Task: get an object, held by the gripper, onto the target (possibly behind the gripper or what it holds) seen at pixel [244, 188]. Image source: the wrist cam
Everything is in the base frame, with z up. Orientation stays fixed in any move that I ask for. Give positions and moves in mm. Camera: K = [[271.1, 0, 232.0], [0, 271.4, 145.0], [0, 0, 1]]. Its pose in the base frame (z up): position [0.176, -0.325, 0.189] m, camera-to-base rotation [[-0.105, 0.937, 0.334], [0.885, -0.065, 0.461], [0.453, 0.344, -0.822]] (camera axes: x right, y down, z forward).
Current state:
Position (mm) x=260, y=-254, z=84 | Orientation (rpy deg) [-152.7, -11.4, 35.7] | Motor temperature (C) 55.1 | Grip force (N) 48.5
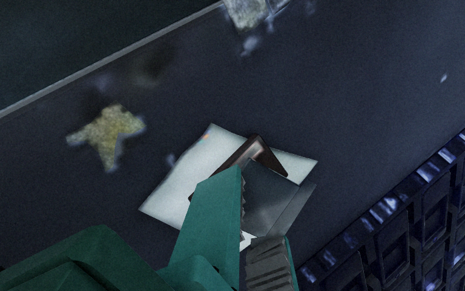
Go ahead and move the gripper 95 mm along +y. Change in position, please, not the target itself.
x=0, y=95, z=0
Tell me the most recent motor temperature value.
55.1 C
